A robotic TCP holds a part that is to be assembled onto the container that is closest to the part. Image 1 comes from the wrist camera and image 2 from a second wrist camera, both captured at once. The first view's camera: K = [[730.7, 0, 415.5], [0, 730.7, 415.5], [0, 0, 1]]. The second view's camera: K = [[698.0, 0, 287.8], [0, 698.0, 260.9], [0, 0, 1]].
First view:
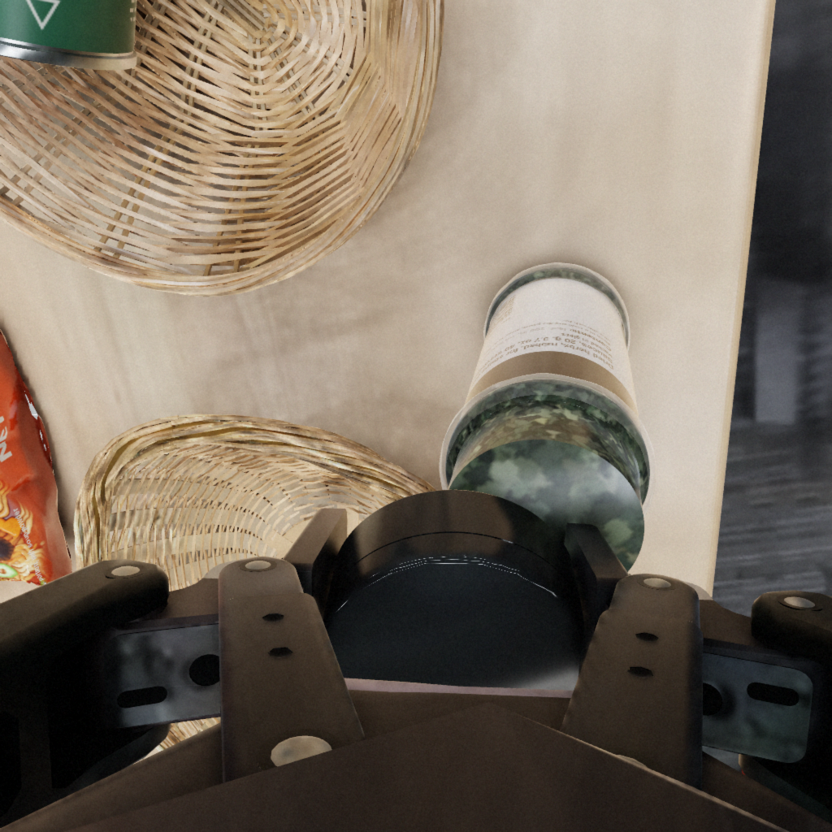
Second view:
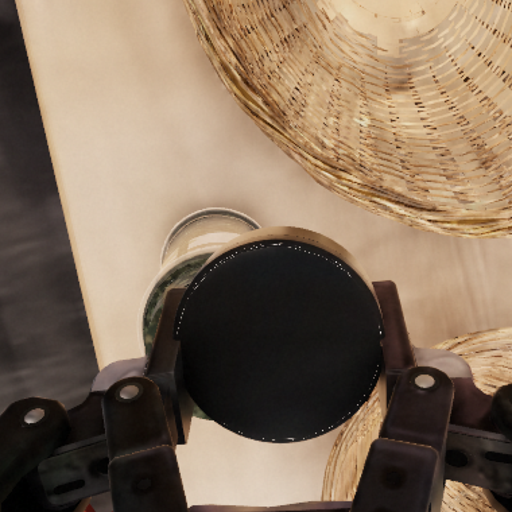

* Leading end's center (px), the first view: (453, 591)
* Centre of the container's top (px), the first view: (540, 527)
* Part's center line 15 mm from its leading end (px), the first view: (453, 645)
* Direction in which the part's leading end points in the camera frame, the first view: [0.04, -0.46, 0.89]
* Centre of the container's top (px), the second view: (221, 350)
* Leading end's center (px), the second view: (282, 321)
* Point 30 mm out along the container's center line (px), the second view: (222, 392)
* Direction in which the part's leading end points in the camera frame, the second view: [0.05, -0.20, 0.98]
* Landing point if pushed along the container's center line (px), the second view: (278, 309)
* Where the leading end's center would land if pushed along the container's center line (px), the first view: (460, 556)

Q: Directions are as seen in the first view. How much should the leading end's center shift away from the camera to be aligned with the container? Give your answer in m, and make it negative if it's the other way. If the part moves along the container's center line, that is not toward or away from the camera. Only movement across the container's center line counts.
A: -0.011

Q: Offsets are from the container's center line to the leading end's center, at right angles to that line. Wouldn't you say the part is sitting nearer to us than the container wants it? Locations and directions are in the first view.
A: No

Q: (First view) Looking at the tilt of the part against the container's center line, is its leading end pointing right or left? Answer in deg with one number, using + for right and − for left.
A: -8.7

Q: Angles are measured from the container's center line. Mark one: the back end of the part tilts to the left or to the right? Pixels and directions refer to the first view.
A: right

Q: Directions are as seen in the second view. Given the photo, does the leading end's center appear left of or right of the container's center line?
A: Right

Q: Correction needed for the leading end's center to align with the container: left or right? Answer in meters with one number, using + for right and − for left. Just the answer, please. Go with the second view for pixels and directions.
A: -0.017

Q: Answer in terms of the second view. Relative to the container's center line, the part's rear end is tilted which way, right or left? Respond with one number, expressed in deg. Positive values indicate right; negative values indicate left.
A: -8.6

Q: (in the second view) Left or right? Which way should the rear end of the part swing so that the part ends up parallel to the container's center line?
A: Right
